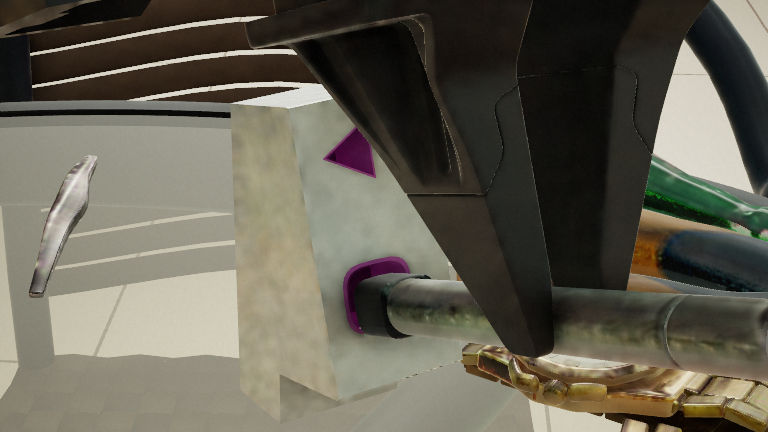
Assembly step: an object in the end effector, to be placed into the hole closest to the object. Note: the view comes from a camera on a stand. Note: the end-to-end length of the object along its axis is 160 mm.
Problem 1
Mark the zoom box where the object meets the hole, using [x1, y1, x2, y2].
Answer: [300, 240, 480, 420]
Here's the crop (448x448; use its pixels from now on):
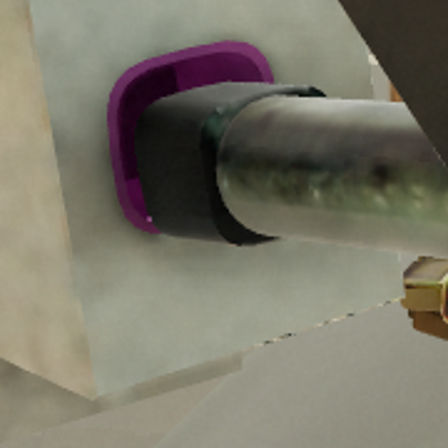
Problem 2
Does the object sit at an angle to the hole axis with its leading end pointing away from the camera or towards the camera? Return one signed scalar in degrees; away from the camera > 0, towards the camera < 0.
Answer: 2
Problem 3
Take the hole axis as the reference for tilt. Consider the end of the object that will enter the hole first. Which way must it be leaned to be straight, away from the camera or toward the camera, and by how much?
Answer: Toward the camera, 2°
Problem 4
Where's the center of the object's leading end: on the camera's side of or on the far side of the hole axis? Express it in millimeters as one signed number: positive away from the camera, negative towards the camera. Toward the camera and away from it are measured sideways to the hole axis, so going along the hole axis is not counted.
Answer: 1
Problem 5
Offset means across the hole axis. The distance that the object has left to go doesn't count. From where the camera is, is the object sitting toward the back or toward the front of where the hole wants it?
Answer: back
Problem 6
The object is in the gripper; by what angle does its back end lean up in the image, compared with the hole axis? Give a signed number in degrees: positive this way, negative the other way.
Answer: 6
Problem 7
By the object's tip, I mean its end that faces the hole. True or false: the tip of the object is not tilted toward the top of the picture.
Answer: True
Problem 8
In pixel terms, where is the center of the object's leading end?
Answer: [202, 158]
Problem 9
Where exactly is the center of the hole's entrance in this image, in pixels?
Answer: [196, 136]
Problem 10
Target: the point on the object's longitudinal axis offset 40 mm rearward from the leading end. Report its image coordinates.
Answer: [426, 179]
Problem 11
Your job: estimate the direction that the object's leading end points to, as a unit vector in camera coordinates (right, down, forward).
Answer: [-0.47, 0.01, 0.88]
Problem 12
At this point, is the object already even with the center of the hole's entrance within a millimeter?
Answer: yes
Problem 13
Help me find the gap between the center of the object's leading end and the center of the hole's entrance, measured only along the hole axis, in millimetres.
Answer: 1 mm
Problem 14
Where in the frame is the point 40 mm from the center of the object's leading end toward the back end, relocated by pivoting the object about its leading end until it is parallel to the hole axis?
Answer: [429, 230]
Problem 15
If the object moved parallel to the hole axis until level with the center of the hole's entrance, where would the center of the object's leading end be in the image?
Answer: [197, 157]
